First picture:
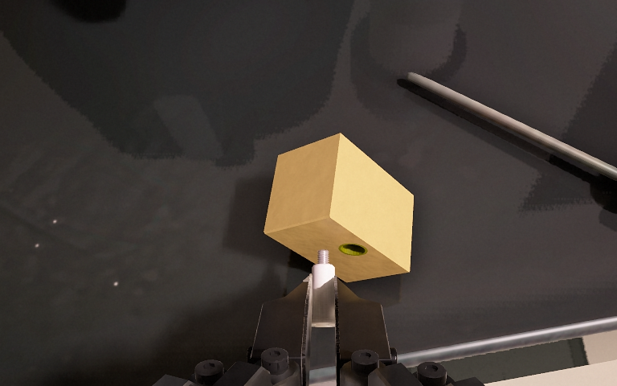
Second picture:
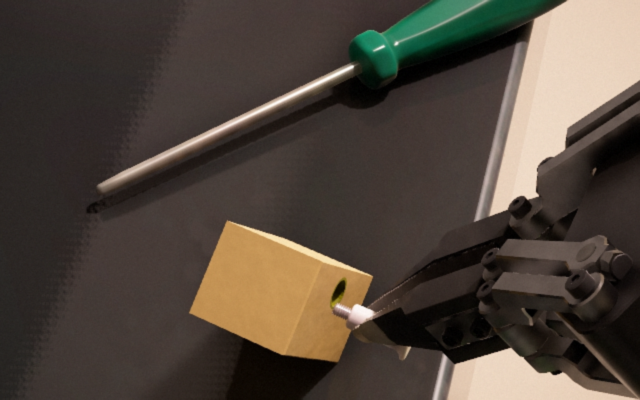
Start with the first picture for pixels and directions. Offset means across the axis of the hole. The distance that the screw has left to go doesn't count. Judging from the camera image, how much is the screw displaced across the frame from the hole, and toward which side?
10 mm toward the left
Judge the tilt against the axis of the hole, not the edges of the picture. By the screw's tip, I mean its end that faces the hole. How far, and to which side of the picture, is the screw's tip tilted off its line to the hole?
7° to the left
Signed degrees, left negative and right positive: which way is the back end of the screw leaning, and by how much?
+7°
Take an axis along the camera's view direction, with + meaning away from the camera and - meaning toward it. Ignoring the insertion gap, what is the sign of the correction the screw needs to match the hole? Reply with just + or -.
+
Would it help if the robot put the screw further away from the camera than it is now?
Yes
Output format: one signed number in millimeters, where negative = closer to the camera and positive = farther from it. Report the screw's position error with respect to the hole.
-6
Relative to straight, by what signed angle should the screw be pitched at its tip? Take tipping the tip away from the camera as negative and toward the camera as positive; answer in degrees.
-11°
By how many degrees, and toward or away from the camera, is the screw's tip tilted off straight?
11 degrees, toward the camera.
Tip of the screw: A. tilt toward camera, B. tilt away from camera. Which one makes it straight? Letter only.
B
